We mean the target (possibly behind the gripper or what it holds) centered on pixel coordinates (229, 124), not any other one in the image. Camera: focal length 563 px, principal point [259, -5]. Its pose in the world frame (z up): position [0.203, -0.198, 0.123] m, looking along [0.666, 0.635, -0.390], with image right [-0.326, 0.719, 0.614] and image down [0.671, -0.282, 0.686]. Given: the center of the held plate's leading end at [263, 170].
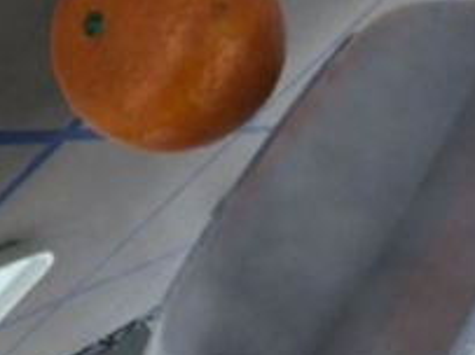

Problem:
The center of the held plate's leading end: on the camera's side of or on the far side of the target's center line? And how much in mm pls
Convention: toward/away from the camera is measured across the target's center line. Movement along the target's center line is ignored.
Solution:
Can't tell exactly from this view: somewhere between 3.0 mm to the camera's side and 10.0 mm to the far side. I'd look again from closer, or from another side.

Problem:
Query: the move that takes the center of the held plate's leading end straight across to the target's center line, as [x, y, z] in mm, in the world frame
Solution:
[0.0, 0.3, 0.0]

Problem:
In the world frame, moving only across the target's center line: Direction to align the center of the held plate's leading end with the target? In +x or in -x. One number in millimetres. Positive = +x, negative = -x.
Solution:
0.0

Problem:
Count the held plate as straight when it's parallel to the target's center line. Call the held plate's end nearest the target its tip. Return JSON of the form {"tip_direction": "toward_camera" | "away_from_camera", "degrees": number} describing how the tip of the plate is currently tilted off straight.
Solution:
{"tip_direction": "toward_camera", "degrees": 5}

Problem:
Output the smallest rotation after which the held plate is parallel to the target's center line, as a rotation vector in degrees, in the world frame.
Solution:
[16, 4, 0]

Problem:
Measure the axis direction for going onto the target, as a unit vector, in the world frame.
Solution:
[0.00, 0.00, -1.00]
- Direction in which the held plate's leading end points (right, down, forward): [-0.81, -0.54, 0.24]
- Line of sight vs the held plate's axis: 86 degrees
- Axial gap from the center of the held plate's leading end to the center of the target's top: 17.9 mm
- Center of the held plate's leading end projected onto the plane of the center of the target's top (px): [228, 125]
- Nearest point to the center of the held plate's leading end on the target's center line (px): [263, 169]
